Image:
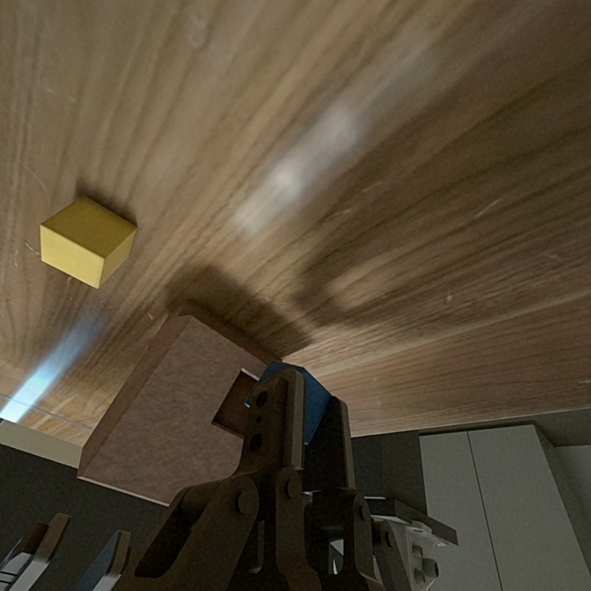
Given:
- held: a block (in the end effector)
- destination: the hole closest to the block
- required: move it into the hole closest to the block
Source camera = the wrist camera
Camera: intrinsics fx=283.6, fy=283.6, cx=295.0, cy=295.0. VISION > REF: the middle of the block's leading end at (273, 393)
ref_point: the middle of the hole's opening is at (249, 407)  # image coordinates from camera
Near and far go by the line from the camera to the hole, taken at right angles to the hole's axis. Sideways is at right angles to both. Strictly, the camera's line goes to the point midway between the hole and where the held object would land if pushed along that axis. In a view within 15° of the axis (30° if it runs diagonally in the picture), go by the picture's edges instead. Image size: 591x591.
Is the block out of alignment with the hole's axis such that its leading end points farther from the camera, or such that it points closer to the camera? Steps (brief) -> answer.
If it were straight, the block would be seen about 32° from end-on
It's seen about 38° from end-on
Its tail end leans 38 - 32 = 6° farther from the camera, so its leading end points closer to the camera
So: closer
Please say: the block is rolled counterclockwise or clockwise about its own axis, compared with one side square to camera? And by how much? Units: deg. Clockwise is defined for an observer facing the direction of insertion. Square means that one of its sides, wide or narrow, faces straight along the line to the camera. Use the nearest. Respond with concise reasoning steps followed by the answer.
Across its leading end, its midline runs from (260, 415) to (286, 372)
Square to the camera, that would run from (264, 417) to (282, 369)
So it's rolled about 14° clockwise
So: clockwise, 14 degrees
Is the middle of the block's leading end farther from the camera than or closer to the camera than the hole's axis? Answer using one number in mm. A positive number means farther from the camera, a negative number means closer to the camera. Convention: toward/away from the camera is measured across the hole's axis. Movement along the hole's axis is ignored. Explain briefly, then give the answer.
Leading end at (273, 393), hole at (249, 407)
Gap along the axis ≈ 7.4 mm
Pushed straight in, it lands at (267, 390)
Its miss has a component of 9.2 px farther from the camera
Scale that way ≈ 1.65 px/mm
Offset = 9.2 / 1.65 = 5.6 mm
So: 5.6
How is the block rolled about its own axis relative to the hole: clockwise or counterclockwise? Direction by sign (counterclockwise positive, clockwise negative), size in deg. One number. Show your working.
Across its leading end, its midline runs from (260, 415) to (286, 372)
Matched to the hole, that would run from (262, 416) to (284, 370)
So it's rolled about 6° clockwise
So: -6
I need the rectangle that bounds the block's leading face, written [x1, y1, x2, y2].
[243, 358, 299, 427]
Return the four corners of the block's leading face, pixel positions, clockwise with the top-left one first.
(271, 358), (299, 384), (275, 427), (243, 403)
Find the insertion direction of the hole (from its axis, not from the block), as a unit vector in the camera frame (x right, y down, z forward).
[-0.55, 0.09, 0.83]
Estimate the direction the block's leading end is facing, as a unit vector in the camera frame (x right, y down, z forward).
[-0.64, 0.03, 0.77]
